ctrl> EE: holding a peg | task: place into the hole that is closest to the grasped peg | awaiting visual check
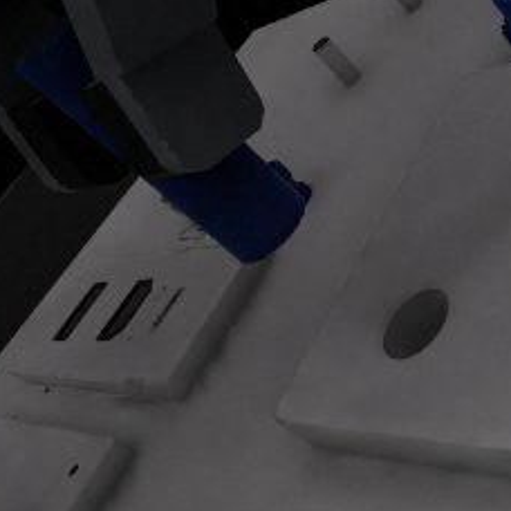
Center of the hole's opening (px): (415, 322)
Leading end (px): (273, 230)
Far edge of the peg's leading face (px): (260, 219)
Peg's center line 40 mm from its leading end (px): (103, 75)
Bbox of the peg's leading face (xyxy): [239, 197, 307, 265]
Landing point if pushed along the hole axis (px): (392, 333)
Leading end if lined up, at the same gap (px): (296, 217)
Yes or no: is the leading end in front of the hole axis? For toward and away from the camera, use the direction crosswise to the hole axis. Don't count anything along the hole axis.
No
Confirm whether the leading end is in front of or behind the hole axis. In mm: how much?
Behind, 3.9 mm
